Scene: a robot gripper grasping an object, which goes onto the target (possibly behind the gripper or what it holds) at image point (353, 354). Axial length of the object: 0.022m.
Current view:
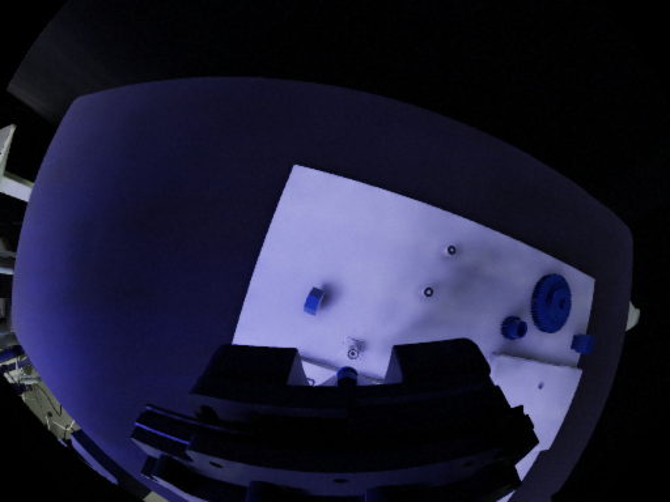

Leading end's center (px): (347, 375)
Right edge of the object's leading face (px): (358, 374)
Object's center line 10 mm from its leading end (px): (347, 382)
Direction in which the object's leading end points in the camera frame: [0.03, -0.02, 1.00]
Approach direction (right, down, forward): [0.03, 0.14, 0.99]

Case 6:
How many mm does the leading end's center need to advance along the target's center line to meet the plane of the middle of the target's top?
Hard to tell from this far: roughly 9 to 30 mm. A closer look would help.
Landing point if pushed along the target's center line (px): (346, 364)
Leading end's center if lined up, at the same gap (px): (354, 364)
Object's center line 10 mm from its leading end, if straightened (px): (347, 380)

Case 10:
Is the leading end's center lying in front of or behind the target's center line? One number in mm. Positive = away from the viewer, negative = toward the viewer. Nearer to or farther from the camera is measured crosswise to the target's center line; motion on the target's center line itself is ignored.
7.3

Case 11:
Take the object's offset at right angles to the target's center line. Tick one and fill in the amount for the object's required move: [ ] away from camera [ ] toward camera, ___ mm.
Toward camera, 7.3 mm

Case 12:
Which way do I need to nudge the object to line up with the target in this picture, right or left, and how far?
Right, 5.3 mm

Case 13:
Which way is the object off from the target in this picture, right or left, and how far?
Left, 5.3 mm
